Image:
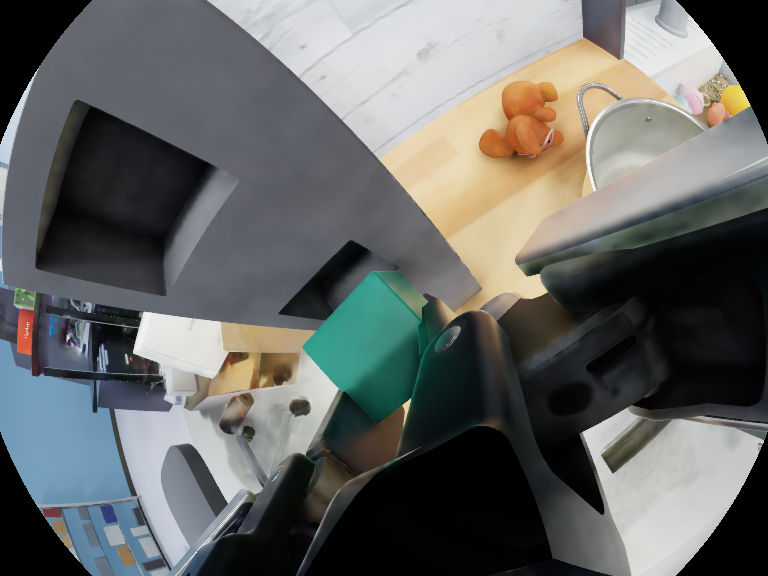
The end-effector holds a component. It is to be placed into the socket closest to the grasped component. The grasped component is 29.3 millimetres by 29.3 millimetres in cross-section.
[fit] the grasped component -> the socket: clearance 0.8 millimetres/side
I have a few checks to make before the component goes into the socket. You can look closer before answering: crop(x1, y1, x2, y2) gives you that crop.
crop(190, 200, 440, 450)
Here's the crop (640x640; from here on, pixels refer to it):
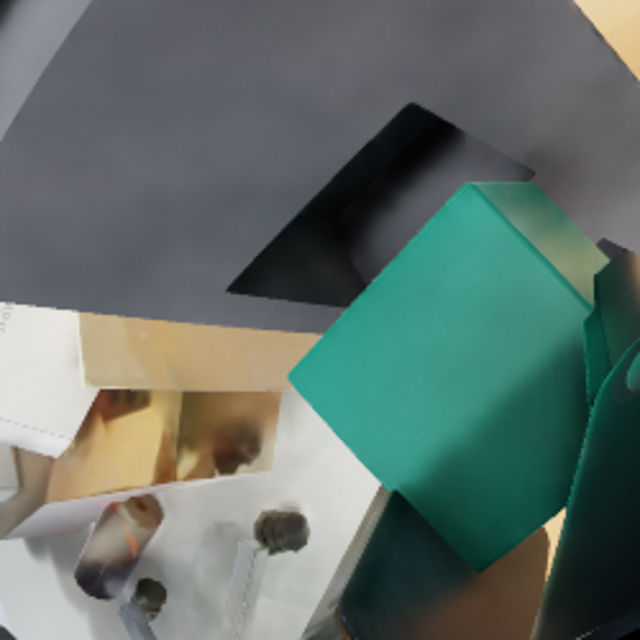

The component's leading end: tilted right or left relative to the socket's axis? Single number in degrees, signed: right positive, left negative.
-11

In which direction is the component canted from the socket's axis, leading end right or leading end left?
left

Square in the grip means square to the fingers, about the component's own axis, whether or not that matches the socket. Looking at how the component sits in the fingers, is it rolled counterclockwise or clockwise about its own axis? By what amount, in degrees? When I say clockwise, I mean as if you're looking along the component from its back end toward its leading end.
1° clockwise
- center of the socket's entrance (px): (392, 227)
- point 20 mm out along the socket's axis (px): (475, 363)

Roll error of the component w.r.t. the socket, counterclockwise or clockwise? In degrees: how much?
1° clockwise
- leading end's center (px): (419, 268)

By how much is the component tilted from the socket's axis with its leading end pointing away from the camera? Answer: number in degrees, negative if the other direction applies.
-15
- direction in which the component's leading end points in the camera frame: [-0.69, -0.71, 0.14]

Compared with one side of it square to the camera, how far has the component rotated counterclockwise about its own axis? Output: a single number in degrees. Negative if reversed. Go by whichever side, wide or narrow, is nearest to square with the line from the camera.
20
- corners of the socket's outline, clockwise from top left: (410, 100), (537, 173), (380, 312), (223, 292)
